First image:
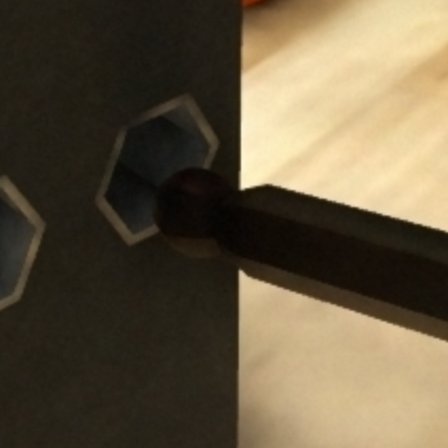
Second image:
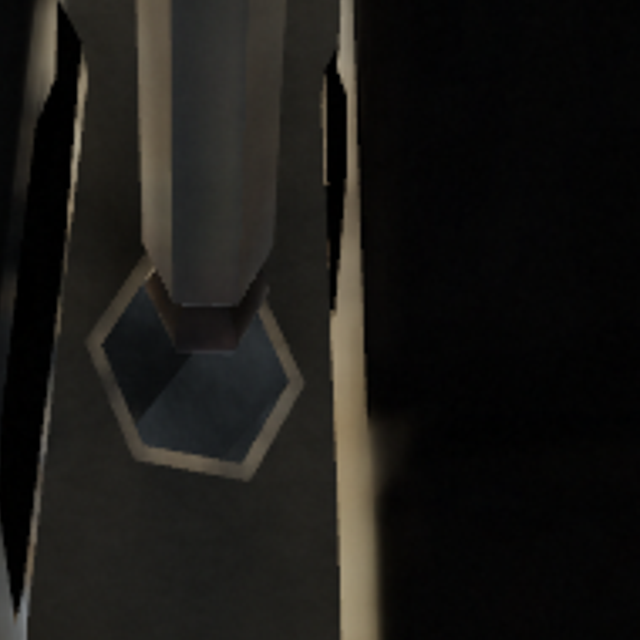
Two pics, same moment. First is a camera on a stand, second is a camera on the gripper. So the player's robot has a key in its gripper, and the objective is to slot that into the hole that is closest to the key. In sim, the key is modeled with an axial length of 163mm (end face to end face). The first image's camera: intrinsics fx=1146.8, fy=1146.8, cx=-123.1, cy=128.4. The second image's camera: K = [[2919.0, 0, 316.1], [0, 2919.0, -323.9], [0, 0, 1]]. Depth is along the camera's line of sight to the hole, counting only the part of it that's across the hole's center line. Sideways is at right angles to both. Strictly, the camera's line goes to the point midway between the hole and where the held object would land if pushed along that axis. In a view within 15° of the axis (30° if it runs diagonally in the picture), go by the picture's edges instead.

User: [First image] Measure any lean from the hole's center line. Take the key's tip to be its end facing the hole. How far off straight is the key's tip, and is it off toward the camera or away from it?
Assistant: 11°, toward the camera
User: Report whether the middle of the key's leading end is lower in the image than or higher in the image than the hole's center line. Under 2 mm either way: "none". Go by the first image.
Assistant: lower
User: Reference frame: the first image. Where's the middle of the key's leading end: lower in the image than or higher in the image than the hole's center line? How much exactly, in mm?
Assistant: 2.5 mm lower
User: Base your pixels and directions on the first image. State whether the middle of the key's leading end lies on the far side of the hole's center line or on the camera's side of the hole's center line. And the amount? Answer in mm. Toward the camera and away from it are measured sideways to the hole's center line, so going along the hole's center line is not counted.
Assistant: 2.6 mm to the far side
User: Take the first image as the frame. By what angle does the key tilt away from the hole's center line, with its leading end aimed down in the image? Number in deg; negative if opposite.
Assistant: 17
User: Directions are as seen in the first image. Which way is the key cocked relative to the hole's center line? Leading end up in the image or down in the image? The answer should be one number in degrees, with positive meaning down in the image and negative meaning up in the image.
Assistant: 17
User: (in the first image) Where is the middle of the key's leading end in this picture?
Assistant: (164, 203)
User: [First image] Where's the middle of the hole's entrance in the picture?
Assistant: (158, 170)
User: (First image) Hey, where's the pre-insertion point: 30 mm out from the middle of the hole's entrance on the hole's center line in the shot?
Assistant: (378, 320)
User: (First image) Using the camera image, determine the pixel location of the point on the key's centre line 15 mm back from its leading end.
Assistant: (295, 243)
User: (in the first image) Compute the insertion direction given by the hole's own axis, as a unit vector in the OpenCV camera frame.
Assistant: [-0.46, -0.41, 0.79]
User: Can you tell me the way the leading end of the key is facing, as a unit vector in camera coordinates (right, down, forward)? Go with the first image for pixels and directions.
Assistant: [-0.72, -0.23, 0.66]
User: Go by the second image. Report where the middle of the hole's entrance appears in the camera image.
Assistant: (196, 364)
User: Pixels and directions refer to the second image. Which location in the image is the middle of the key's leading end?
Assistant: (206, 313)
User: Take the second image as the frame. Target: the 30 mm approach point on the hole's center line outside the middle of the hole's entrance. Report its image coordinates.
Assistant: (356, 165)
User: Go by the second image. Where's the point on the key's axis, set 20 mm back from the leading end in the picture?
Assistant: (211, 182)
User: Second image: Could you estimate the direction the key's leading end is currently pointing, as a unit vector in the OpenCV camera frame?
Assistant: [-0.04, 0.62, 0.79]
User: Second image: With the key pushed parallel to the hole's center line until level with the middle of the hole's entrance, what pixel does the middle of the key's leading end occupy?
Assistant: (200, 320)
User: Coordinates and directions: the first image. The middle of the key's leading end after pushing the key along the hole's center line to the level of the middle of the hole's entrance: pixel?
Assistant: (157, 197)
